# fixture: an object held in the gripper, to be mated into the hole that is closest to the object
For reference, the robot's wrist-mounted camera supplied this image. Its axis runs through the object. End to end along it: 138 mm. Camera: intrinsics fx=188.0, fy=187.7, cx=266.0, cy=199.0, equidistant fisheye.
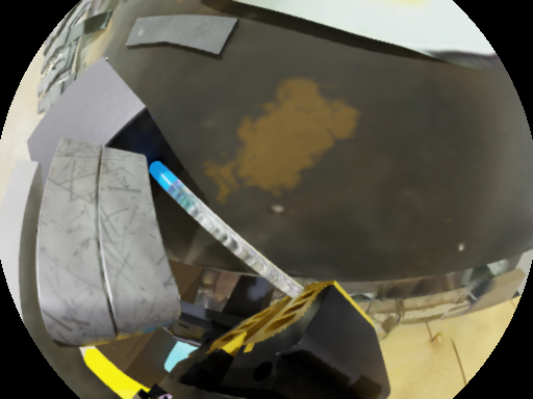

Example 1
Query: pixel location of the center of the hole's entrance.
(155, 165)

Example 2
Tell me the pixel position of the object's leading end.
(153, 164)

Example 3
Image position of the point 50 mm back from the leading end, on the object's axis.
(227, 236)

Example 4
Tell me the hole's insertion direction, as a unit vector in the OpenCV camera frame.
[-0.71, -0.70, -0.09]

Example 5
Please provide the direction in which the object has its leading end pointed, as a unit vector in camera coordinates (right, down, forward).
[-0.72, -0.68, -0.15]

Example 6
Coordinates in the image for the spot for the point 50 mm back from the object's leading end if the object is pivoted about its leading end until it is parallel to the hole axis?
(224, 240)

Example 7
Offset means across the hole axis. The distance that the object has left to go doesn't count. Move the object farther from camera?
Yes

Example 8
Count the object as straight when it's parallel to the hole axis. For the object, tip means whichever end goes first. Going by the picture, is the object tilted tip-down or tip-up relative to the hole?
tip-down

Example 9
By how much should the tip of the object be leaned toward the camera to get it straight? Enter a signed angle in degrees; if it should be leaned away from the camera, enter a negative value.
-3°

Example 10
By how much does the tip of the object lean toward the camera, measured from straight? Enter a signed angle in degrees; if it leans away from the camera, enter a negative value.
3°
